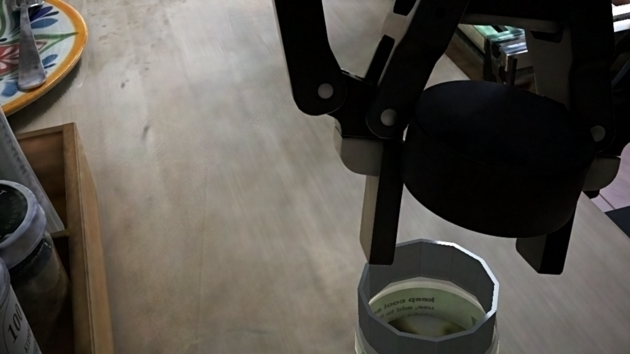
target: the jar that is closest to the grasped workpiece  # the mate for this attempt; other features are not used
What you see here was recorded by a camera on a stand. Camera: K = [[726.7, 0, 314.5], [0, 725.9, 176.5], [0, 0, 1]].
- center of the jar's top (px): (428, 285)
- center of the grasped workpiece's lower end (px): (485, 183)
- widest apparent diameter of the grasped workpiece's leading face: 179 px
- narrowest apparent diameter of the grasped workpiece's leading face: 95 px
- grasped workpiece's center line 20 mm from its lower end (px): (504, 122)
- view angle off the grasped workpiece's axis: 57°
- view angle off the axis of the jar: 44°
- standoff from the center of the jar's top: 36 mm
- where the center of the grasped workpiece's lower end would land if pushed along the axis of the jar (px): (475, 275)

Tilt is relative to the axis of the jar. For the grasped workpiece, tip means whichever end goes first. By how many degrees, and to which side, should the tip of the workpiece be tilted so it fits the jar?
9° to the right

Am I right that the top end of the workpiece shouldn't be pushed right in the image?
Yes

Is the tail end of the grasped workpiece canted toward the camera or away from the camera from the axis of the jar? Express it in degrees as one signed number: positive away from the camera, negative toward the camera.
4

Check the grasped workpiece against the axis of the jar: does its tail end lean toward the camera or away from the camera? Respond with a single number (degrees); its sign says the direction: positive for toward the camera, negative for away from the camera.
-4

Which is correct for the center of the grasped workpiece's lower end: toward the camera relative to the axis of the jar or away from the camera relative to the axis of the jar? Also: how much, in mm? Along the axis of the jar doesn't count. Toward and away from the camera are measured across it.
away, 7 mm

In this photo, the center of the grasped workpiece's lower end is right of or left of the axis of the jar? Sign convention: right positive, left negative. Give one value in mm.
14

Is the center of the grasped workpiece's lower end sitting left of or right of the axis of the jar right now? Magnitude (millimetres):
right, 14 mm
